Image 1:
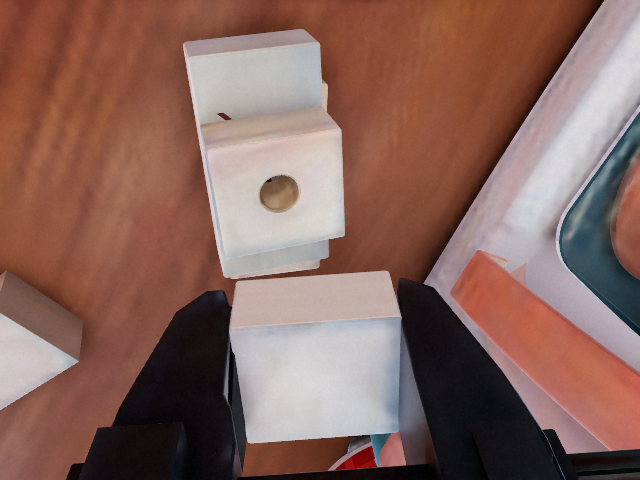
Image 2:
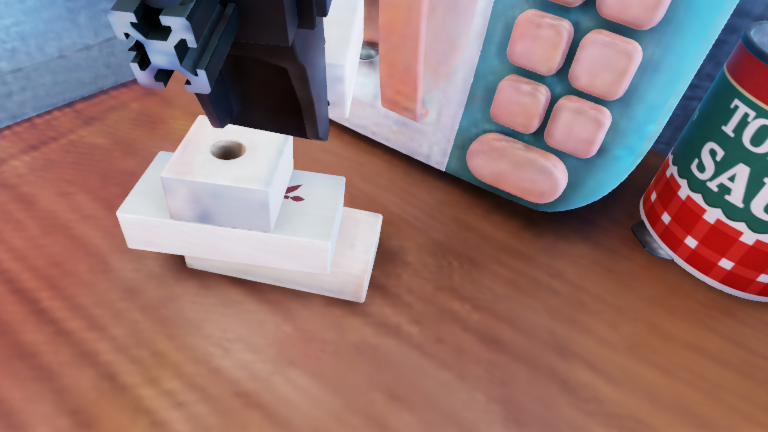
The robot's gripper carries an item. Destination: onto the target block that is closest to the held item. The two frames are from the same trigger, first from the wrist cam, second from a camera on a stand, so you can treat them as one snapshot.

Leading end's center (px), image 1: [316, 332]
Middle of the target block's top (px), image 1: [281, 196]
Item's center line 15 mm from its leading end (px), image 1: [319, 383]
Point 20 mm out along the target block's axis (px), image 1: [302, 241]
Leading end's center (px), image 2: [297, 69]
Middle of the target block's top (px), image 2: [231, 149]
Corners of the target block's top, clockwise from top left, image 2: [198, 113], [293, 127], [270, 190], [158, 175]
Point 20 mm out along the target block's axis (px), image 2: [224, 84]
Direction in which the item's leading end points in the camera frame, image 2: [-0.04, 0.56, 0.82]
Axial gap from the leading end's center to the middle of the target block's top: 27.1 mm
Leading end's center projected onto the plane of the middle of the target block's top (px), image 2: [297, 158]
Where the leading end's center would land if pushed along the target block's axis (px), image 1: [287, 262]

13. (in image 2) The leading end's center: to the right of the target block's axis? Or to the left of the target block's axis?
Right

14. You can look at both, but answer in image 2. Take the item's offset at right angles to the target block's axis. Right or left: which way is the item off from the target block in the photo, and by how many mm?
Right, 17.9 mm

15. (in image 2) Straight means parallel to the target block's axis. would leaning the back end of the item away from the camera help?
yes

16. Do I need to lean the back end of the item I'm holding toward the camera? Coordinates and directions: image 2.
No.

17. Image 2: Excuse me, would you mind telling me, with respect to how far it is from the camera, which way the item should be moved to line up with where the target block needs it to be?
Farther from the camera

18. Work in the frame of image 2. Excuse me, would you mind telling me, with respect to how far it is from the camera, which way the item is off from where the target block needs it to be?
Too near the camera

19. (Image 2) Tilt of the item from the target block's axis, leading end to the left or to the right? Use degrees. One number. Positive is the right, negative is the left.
6.6

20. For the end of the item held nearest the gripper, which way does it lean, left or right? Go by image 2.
left

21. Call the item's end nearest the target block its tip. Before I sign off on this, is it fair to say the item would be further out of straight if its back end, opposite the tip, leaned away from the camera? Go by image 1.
No
